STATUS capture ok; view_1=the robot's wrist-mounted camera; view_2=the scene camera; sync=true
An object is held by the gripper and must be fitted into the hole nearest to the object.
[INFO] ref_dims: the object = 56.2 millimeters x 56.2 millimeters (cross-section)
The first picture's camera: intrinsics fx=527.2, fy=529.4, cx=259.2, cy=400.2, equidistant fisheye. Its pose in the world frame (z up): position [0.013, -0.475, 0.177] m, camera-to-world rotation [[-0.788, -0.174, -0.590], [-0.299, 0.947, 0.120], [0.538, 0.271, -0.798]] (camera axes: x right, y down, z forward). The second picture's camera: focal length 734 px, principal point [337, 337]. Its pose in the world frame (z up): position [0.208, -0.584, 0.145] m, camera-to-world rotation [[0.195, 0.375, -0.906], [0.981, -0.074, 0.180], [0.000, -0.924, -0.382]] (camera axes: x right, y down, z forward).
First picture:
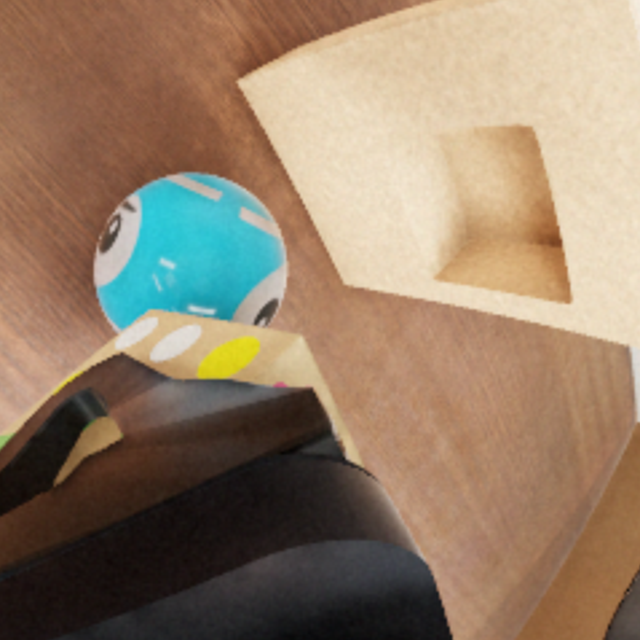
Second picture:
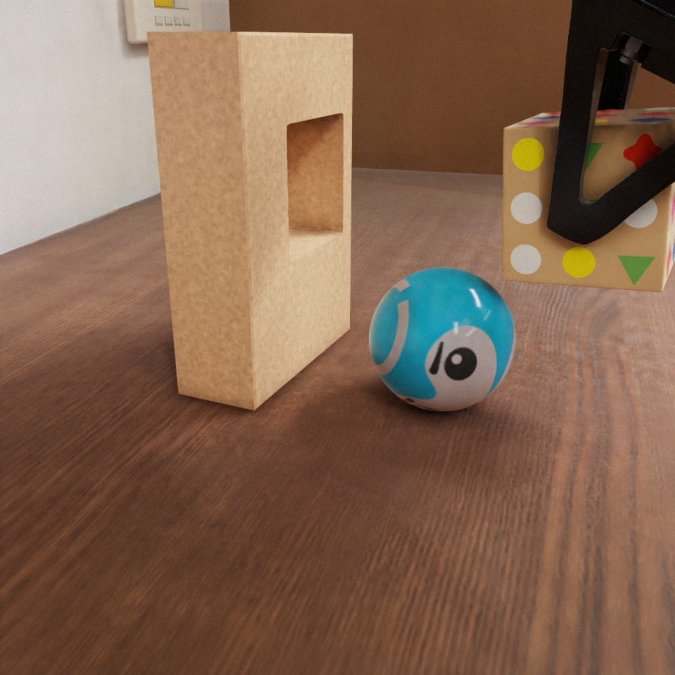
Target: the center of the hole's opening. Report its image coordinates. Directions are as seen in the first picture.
[474, 215]
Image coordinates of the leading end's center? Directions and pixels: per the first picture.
[271, 418]
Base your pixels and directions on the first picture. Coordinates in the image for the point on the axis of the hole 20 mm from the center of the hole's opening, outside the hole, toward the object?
[440, 250]
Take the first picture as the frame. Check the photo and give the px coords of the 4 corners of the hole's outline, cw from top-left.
[373, 137], [533, 124], [573, 306], [431, 280]
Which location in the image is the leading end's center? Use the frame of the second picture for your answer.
[520, 193]
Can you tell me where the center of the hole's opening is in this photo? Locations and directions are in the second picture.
[317, 184]
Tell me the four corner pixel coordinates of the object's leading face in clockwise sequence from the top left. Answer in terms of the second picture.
[500, 127], [539, 112], [537, 245], [500, 281]
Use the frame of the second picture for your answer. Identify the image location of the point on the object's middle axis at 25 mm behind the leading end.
[587, 194]
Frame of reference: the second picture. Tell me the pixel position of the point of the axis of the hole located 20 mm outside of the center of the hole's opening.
[359, 188]
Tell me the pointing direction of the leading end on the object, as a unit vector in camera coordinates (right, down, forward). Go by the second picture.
[-0.88, -0.10, 0.47]
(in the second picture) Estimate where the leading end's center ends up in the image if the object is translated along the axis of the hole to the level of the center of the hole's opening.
[314, 176]
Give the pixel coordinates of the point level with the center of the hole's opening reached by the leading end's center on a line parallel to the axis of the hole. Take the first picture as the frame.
[482, 206]
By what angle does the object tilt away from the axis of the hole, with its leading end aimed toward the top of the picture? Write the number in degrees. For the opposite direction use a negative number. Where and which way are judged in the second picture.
-4
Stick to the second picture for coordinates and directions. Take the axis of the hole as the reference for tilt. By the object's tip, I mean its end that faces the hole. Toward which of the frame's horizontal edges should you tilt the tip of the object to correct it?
Toward the top edge
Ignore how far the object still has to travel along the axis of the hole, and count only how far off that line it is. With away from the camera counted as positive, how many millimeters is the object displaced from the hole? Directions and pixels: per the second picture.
-4 mm
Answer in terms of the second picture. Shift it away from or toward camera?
Away
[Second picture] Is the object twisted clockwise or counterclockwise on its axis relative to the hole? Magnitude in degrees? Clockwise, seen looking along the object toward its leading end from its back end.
1 deg counterclockwise
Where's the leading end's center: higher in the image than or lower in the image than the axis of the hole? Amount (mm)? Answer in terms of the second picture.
3 mm higher
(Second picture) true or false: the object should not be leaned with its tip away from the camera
true
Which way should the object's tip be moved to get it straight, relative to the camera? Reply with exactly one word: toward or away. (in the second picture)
toward
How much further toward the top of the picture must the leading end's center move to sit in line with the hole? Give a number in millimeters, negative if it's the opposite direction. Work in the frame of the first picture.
0
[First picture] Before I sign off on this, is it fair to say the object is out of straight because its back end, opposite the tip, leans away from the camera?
No
